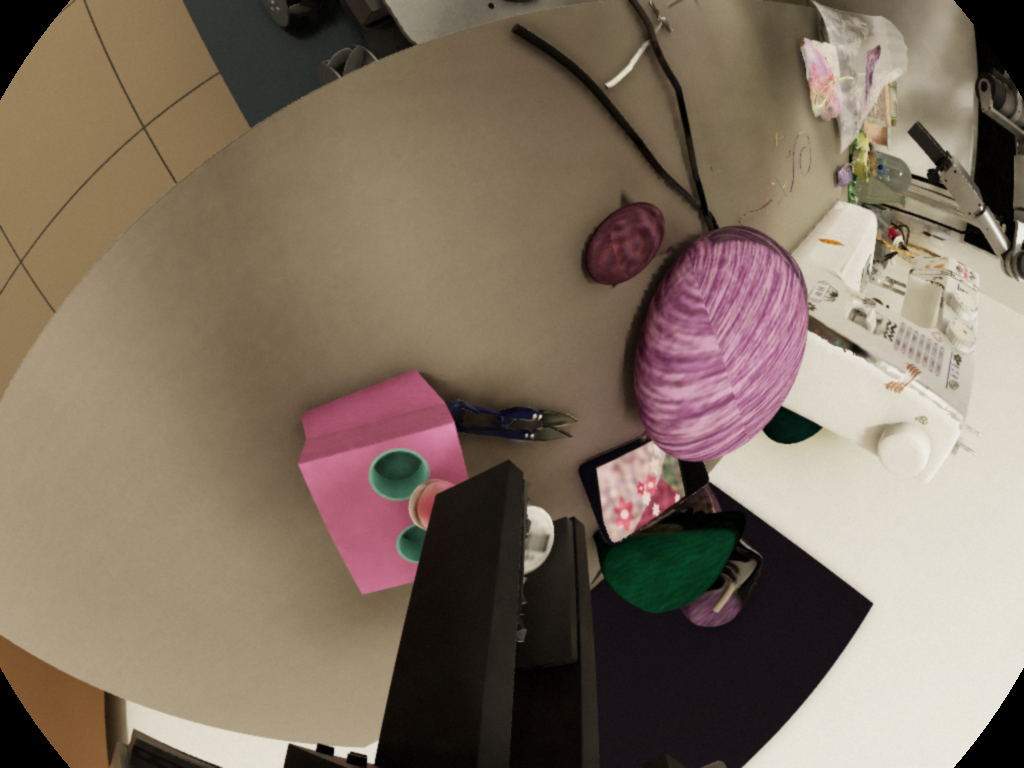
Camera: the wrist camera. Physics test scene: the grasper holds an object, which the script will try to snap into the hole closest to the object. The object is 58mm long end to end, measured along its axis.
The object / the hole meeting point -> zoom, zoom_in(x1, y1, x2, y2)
zoom_in(310, 410, 620, 720)
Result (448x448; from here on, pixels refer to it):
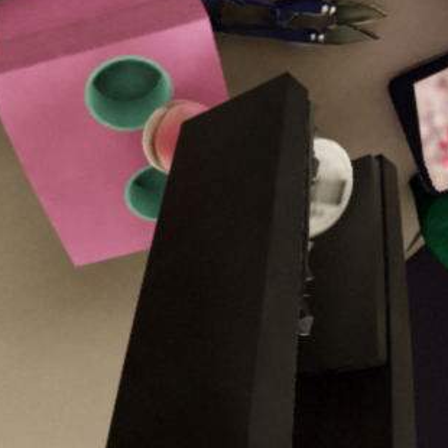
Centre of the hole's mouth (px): (128, 94)
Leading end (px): (177, 136)
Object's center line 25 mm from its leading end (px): (226, 156)
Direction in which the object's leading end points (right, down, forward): [-0.62, 0.06, 0.78]
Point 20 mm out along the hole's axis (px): (134, 131)
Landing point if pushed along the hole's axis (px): (169, 108)
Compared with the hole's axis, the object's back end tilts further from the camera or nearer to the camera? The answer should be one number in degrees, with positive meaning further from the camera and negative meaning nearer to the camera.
-16
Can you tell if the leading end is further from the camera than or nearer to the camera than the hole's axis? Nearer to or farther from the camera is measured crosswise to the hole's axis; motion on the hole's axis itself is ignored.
Further
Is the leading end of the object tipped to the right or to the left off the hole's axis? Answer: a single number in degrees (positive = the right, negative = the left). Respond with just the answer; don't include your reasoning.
-22
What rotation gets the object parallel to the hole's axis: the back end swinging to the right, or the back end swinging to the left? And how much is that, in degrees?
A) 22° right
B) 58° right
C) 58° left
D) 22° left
D
